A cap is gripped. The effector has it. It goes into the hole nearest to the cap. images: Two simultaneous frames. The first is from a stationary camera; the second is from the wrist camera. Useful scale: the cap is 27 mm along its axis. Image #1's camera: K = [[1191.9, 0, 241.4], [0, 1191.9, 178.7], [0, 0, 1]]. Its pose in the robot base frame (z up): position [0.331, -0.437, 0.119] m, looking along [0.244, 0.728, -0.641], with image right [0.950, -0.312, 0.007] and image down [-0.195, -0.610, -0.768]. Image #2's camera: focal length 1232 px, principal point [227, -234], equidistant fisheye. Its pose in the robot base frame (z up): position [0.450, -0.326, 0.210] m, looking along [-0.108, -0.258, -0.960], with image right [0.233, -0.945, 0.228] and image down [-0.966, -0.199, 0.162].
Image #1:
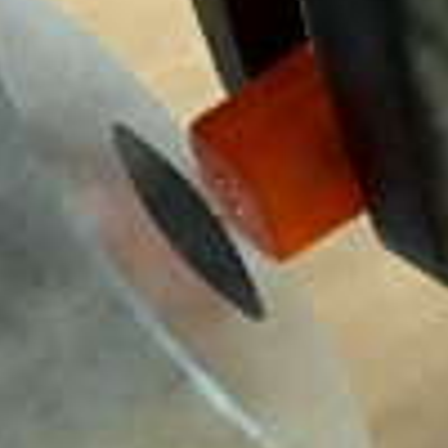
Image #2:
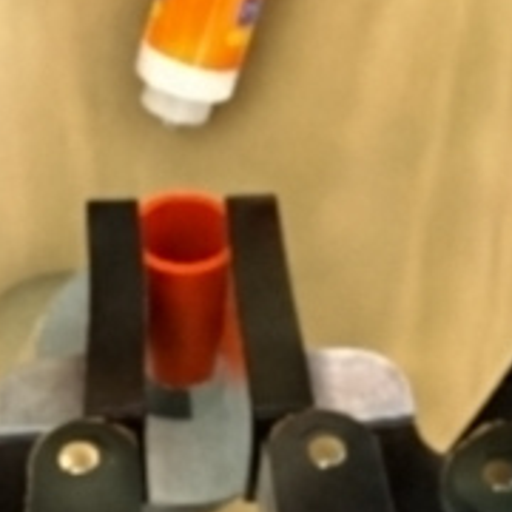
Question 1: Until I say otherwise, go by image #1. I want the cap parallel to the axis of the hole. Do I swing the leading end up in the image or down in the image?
down
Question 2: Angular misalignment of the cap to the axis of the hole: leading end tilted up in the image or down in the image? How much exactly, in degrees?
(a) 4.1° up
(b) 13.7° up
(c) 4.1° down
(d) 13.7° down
a
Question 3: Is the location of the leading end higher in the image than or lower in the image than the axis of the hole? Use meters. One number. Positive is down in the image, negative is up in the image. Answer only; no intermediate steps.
0.0004
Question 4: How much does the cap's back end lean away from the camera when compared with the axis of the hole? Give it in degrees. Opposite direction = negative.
24.4
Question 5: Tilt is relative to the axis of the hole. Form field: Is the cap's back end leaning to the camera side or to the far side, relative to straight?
The back end leans 24.4° to the far side.
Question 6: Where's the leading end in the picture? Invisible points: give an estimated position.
[230, 197]
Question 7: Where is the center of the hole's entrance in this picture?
[189, 220]
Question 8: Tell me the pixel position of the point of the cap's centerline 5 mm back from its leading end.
[290, 158]
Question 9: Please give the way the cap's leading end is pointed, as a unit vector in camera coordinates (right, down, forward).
[-0.81, 0.52, -0.26]
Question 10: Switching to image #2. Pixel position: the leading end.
[182, 361]
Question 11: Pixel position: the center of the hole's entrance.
[175, 371]
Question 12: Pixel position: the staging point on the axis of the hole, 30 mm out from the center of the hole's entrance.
[244, 296]
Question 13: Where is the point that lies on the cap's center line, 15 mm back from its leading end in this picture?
[183, 293]
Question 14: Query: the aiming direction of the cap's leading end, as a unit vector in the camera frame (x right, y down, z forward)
[-0.03, 0.92, 0.40]
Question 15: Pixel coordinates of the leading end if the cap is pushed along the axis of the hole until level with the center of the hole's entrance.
[175, 368]
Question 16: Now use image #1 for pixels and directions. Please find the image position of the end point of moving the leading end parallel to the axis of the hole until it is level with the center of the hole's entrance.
[194, 224]
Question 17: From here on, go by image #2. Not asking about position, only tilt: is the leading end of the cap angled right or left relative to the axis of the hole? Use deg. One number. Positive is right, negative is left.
15.9
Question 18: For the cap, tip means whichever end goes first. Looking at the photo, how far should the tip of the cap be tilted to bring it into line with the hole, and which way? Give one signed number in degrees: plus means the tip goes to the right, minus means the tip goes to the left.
-15.9°
